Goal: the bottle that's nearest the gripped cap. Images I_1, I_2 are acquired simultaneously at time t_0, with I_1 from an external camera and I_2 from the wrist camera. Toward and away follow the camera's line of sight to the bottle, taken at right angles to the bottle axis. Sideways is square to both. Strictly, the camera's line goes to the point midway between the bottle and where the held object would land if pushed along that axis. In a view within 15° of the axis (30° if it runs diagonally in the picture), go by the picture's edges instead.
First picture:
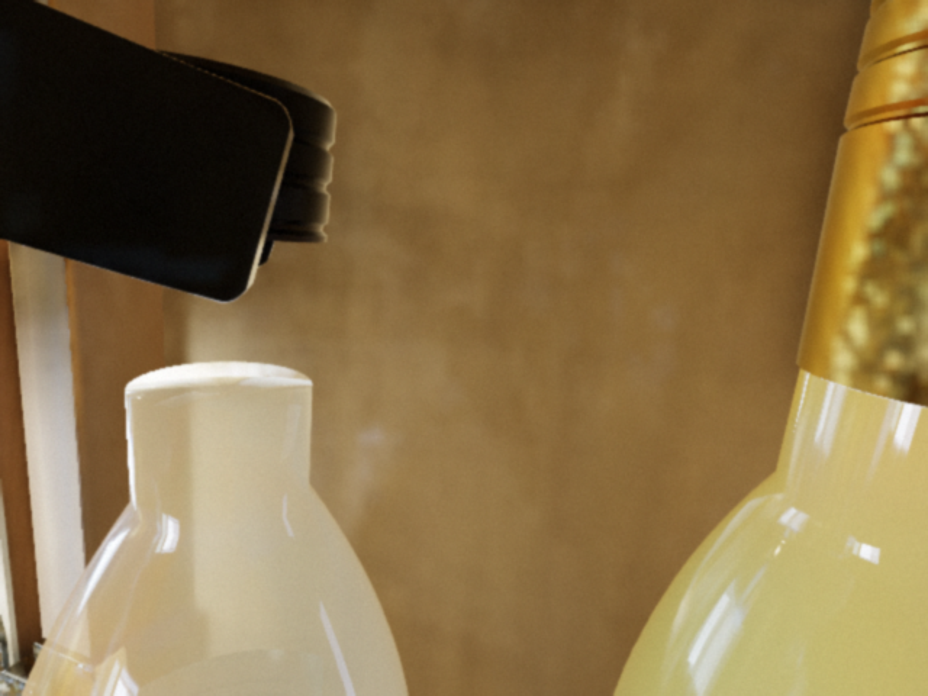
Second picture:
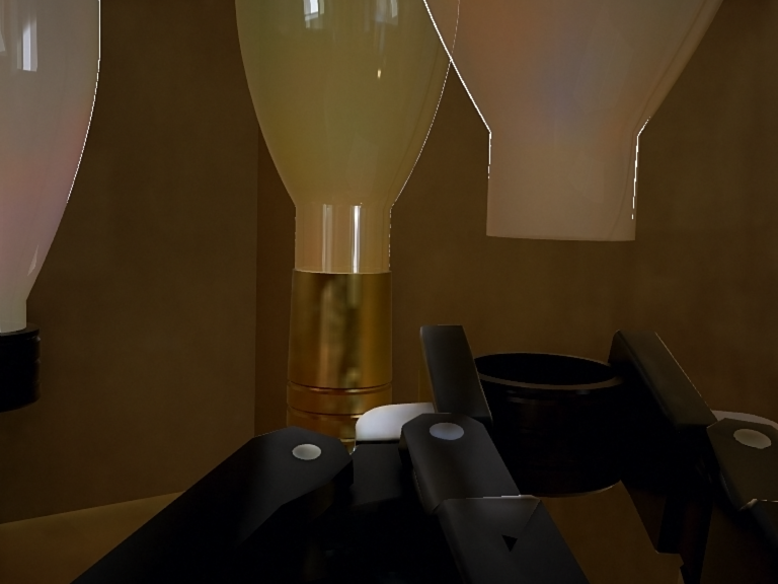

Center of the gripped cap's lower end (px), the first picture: (212, 229)
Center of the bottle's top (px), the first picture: (224, 384)
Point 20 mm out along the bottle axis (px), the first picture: (224, 247)
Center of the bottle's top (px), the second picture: (559, 237)
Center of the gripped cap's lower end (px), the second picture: (541, 367)
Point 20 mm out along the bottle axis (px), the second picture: (554, 352)
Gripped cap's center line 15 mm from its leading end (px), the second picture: (537, 452)
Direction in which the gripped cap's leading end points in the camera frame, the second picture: [0.03, -0.99, -0.14]
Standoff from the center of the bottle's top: 22.5 mm
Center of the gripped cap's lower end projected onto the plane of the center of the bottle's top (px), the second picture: (547, 237)
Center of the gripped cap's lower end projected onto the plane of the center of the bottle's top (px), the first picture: (214, 388)

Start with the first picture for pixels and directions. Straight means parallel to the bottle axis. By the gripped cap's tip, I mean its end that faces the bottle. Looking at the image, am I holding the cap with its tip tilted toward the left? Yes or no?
Yes

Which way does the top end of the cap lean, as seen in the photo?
Right

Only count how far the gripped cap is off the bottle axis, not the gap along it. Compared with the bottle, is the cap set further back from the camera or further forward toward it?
Further forward

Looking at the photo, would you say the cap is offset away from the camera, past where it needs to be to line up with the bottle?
No

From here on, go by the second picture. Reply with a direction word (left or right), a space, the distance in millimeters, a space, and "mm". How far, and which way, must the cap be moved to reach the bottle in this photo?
right 2.1 mm

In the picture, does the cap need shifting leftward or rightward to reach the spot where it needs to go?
It needs shifting rightward.

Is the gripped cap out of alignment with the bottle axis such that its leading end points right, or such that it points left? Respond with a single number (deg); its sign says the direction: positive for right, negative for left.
+1
